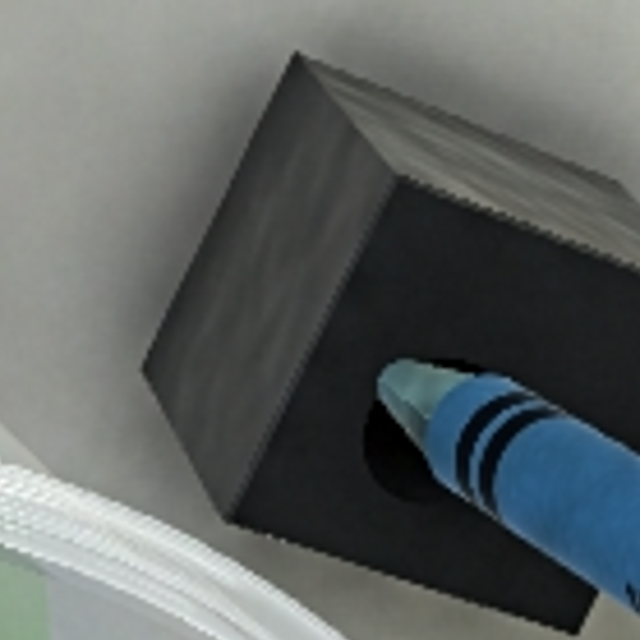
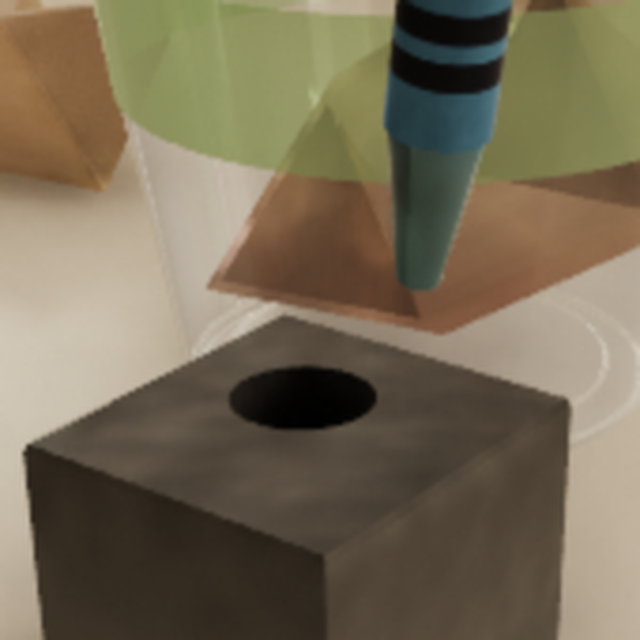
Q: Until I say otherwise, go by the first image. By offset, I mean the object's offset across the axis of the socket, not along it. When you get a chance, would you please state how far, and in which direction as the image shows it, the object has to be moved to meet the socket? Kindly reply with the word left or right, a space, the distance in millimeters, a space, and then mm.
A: right 5.1 mm
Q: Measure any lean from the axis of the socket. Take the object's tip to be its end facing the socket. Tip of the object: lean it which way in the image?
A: Right
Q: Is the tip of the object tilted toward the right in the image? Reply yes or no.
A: no
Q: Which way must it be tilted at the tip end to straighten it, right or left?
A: right
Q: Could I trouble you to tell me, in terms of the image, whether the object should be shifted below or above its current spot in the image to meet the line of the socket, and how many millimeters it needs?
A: Below, 7.9 mm
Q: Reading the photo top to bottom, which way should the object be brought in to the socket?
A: Toward the bottom
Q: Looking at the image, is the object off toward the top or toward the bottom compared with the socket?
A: It's off toward the top of the image.
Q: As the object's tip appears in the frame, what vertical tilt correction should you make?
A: Tip tilted up
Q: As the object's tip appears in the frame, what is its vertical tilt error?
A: Tip tilted down
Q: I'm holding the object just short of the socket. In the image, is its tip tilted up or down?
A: Down
